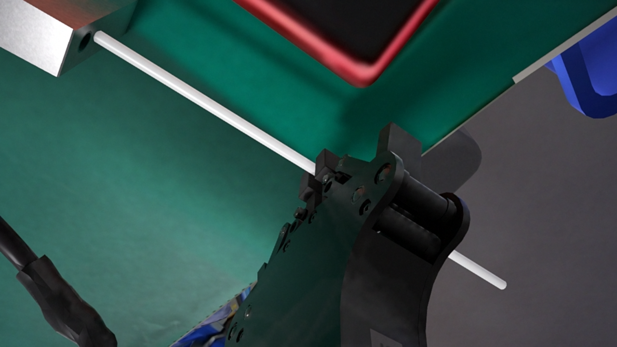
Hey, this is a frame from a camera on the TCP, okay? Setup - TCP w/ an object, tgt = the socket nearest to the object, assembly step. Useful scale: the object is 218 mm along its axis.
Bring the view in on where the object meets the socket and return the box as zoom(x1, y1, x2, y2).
zoom(80, 0, 180, 100)
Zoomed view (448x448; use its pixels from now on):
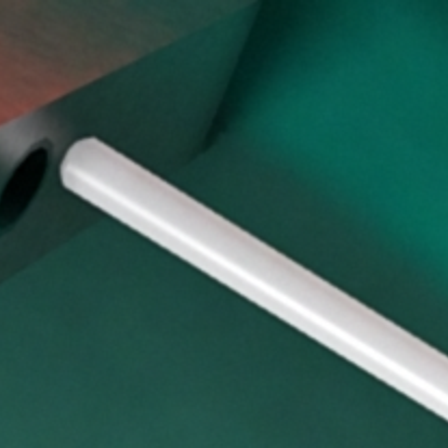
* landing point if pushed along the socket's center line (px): [58, 149]
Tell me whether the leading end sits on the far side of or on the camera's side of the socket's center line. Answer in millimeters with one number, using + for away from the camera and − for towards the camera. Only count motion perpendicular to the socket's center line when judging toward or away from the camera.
3.3
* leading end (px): [72, 158]
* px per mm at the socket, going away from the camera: 4.0
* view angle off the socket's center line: 75°
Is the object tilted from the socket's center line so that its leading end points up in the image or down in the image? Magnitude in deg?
1° up
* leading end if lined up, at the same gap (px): [36, 196]
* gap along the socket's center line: 1.2 mm
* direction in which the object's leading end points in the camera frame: [-0.82, -0.50, -0.27]
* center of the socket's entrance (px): [21, 188]
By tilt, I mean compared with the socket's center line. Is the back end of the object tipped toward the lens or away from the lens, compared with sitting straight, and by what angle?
Toward the lens, 3°
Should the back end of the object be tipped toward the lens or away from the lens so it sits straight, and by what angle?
Away from the lens, 3°
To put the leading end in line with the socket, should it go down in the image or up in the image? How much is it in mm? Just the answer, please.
4.2 mm down
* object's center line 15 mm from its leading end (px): [245, 264]
